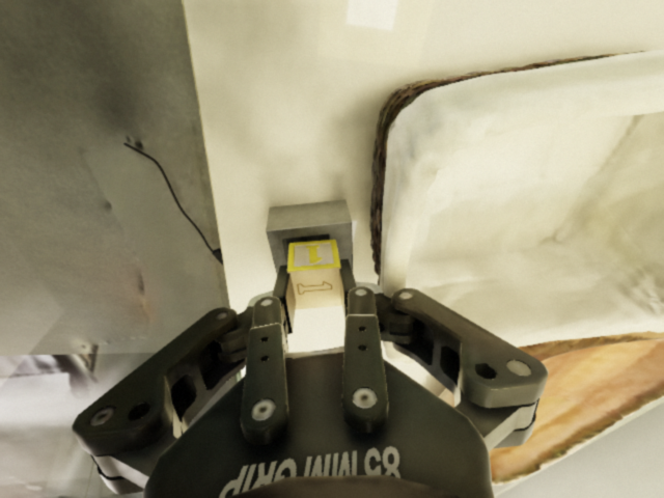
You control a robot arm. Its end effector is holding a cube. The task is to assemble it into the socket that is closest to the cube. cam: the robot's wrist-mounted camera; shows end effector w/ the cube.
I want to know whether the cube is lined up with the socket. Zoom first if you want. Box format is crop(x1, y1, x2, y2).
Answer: crop(250, 200, 370, 320)
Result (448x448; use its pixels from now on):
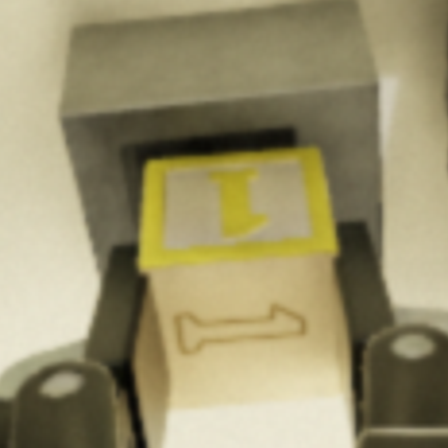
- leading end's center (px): [238, 223]
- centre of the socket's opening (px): [218, 207]
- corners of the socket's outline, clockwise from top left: [117, 145], [298, 125], [309, 262], [146, 280]
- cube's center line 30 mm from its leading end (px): [243, 337]
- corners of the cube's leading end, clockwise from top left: [143, 157], [319, 144], [325, 283], [164, 296]
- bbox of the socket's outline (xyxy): [117, 125, 309, 280]
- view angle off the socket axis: 39°
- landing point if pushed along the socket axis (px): [238, 213]
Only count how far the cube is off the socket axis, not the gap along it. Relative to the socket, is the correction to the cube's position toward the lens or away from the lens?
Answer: Toward the lens
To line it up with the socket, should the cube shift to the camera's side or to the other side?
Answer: the camera's side
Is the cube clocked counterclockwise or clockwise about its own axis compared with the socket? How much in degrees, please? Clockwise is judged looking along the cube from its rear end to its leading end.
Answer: clockwise, 2°
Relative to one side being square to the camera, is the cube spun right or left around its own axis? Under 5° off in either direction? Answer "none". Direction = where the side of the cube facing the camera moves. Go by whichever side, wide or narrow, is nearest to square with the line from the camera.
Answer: none
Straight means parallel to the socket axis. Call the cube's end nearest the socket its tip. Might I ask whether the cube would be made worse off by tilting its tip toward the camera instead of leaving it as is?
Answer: No
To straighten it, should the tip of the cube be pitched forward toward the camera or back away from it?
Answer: The tip should be pitched forward toward the camera.
